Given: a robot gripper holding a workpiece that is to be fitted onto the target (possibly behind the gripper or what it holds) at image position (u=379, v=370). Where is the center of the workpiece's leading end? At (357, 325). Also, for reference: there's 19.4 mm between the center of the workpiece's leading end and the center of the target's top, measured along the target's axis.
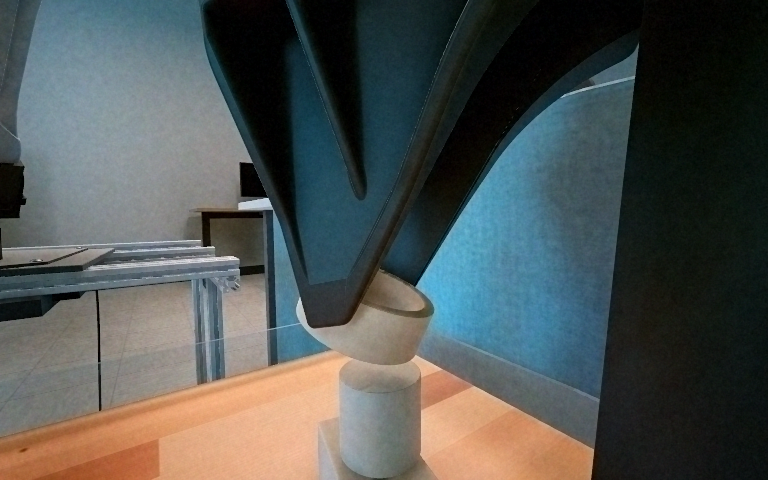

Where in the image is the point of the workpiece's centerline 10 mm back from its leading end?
(368, 297)

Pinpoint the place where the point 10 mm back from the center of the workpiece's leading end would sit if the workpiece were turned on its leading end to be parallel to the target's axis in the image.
(357, 294)

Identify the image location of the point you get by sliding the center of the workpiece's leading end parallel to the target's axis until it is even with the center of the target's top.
(358, 384)

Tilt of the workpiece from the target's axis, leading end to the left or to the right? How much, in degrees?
22° left

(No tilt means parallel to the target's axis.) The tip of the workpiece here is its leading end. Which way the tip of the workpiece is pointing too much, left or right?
It points too much to the left.

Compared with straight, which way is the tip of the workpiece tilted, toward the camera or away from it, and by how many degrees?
Away from the camera, 6°

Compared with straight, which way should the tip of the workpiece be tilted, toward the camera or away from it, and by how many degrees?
Toward the camera, 6°

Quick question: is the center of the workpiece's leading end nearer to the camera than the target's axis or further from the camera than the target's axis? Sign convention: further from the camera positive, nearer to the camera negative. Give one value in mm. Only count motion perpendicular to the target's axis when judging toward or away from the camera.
-9

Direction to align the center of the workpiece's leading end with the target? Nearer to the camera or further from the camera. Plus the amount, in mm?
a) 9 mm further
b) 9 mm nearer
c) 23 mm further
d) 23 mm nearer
a

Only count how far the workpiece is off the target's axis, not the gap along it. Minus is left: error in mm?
-7 mm

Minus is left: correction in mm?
7 mm
